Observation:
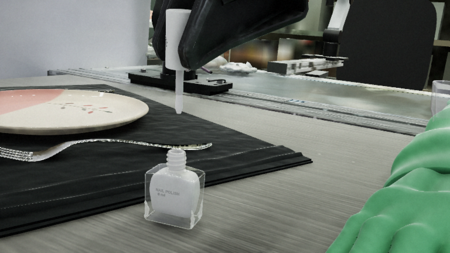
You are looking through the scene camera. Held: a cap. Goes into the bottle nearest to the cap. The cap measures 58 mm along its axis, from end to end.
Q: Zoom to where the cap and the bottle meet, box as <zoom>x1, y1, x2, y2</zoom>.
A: <zoom>120, 40, 240, 160</zoom>
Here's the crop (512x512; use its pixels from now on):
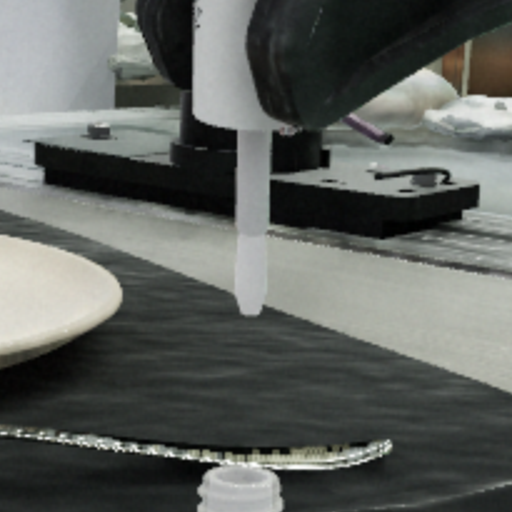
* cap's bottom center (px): (250, 313)
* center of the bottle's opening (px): (241, 475)
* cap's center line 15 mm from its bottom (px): (252, 206)
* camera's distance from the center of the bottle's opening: 24.1 cm
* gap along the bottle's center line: 24 mm
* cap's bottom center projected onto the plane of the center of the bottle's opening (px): (241, 479)

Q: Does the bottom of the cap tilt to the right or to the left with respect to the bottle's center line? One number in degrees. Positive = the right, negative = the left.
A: 1

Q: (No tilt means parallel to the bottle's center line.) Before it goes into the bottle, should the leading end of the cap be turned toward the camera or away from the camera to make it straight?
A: toward
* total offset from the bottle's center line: 2 mm
